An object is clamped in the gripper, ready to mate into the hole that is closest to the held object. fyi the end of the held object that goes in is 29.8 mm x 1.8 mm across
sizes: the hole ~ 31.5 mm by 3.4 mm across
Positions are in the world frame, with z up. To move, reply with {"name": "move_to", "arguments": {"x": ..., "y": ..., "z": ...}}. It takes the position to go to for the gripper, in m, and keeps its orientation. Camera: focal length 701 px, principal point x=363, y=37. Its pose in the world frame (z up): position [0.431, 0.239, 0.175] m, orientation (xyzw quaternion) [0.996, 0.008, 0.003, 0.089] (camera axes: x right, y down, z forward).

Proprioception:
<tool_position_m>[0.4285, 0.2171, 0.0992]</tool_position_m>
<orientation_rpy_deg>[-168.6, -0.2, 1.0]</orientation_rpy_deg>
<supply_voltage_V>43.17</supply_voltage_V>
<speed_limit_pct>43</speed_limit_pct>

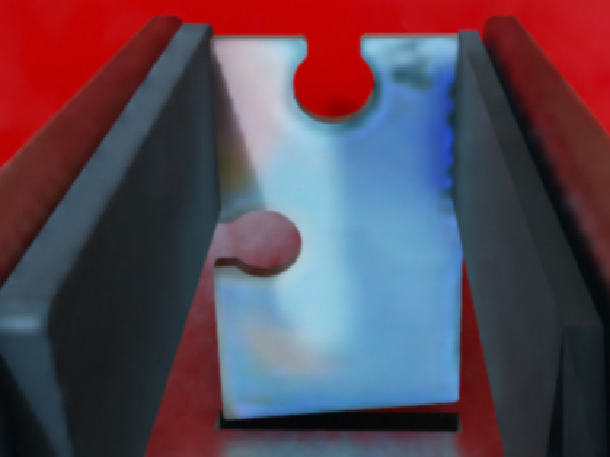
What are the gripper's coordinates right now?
[0.4285, 0.2171, 0.0992]
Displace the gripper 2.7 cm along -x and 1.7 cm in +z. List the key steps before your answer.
Now at [0.4285, 0.2171, 0.0992]
Move by [-0.0270, 0.0000, 0.0170]
x: 0.4285 - 0.0270 = 0.4015
y: 0.2171 + 0.0000 = 0.2171
z: 0.0992 + 0.0170 = 0.1162
=> {"name": "move_to", "arguments": {"x": 0.4015, "y": 0.2171, "z": 0.1162}}
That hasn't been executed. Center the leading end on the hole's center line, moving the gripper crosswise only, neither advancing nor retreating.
{"name": "move_to", "arguments": {"x": 0.4284, "y": 0.2171, "z": 0.0987}}
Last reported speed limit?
43%
